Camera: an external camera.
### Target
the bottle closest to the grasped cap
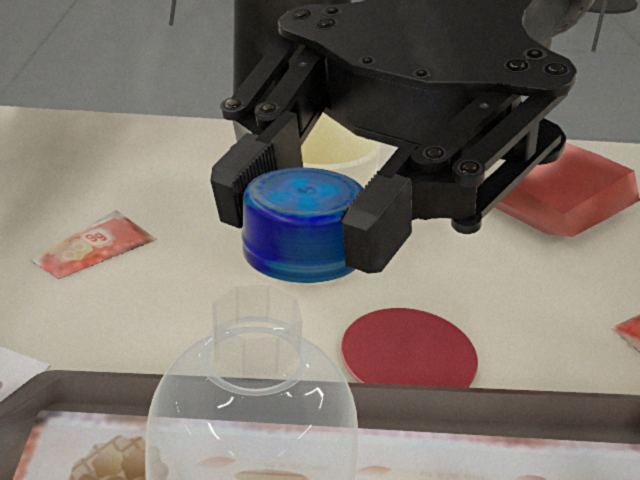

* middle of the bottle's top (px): (256, 312)
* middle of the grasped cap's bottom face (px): (303, 251)
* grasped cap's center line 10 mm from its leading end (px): (305, 216)
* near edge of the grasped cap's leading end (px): (303, 284)
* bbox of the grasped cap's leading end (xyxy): [242, 221, 365, 284]
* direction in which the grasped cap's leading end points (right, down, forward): [-0.04, 0.87, 0.49]
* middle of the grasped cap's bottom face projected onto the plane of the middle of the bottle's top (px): (298, 326)
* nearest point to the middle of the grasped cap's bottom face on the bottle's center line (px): (258, 237)
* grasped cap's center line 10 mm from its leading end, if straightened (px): (306, 218)
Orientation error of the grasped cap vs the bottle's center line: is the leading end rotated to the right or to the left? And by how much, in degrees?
right, 1°
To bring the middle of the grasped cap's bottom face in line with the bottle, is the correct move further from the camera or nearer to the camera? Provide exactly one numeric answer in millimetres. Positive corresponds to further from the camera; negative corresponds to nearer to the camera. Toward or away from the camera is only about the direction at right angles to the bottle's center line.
5.3
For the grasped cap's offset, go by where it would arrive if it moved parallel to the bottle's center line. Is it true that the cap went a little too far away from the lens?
No
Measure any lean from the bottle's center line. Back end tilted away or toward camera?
away
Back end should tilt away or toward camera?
toward
